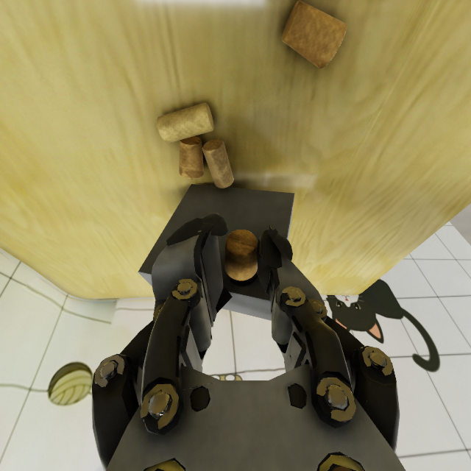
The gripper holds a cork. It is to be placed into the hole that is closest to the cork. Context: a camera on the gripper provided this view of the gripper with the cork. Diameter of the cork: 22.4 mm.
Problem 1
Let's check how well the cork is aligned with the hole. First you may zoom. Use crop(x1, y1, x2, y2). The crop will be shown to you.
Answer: crop(200, 210, 300, 310)
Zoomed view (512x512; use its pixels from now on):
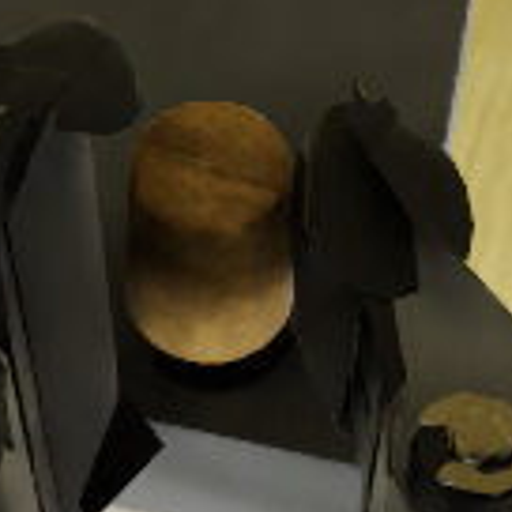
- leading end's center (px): (209, 284)
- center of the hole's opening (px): (216, 312)
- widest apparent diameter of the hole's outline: 170 px
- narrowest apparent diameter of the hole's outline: 150 px
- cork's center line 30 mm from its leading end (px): (210, 166)
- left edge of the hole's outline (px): (133, 328)
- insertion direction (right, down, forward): [0.12, 0.61, 0.78]
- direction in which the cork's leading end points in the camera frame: [0.02, 0.55, 0.84]
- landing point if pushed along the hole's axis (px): (215, 313)
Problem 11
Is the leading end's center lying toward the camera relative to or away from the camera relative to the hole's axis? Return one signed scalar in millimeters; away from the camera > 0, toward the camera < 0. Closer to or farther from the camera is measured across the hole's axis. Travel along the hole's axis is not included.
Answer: 0
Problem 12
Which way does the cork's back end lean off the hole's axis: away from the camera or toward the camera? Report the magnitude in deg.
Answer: toward, 6°
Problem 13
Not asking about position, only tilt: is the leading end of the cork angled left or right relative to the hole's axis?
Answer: left
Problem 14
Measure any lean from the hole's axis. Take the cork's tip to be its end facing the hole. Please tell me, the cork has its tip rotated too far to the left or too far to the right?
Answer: Too far to the left.
